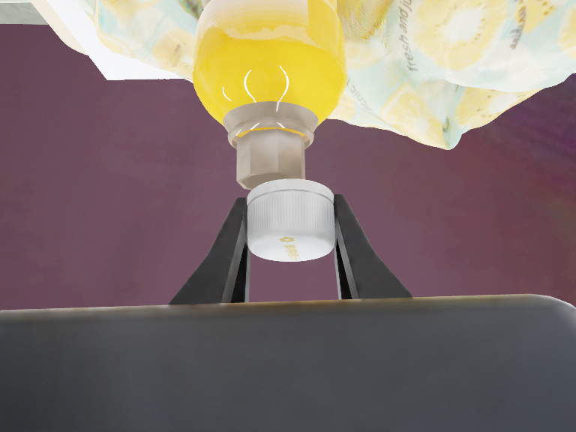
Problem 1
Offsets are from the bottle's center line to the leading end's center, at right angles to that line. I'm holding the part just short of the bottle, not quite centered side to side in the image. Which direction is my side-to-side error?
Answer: Rightward.
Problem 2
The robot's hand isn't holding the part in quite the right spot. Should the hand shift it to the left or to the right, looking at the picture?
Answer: It should shift it to the left.
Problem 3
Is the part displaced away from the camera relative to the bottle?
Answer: No
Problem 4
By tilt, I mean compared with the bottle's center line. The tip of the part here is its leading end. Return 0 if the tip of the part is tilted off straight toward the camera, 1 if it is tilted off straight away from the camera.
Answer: 1
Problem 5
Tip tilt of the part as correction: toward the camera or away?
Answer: As correction, the tip should be tilted 11° toward the camera.
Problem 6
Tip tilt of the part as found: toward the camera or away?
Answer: As found, the tip is tilted 11° away from the camera.
